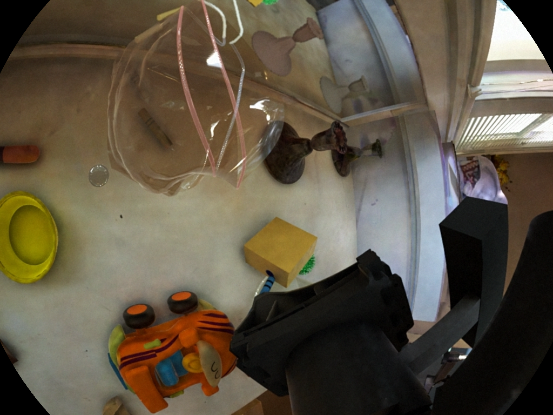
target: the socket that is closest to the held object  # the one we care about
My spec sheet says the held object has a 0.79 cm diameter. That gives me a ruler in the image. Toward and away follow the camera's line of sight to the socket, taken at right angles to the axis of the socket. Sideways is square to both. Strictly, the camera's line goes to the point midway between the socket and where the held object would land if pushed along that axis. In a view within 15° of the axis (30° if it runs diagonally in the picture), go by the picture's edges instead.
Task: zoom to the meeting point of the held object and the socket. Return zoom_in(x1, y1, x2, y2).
zoom_in(230, 240, 330, 340)
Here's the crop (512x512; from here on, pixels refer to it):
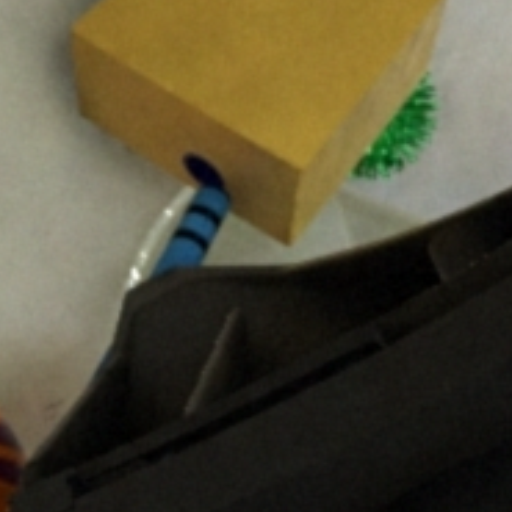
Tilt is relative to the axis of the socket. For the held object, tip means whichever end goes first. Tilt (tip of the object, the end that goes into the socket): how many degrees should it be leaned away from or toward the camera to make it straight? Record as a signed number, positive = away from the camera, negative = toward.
-14°
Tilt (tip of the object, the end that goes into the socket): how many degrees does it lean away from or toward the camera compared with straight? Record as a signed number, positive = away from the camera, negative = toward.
14°
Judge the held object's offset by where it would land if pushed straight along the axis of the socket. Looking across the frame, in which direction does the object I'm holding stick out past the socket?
To the right.
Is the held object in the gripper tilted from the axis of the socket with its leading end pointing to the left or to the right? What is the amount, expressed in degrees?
Left, 11 degrees
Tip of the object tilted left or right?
Left
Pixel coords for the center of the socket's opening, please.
(203, 172)
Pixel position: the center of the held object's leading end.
(215, 195)
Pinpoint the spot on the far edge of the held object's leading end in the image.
(208, 203)
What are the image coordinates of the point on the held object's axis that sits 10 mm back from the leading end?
(197, 228)
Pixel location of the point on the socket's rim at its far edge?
(197, 179)
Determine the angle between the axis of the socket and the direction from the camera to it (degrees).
63 degrees
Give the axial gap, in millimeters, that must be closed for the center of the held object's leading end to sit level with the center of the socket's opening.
1 mm
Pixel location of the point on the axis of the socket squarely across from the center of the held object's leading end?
(199, 177)
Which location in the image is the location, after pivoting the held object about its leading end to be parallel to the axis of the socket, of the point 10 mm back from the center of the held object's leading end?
(186, 227)
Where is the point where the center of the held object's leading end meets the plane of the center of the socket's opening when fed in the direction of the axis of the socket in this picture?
(219, 190)
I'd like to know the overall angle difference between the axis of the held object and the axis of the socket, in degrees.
17 degrees
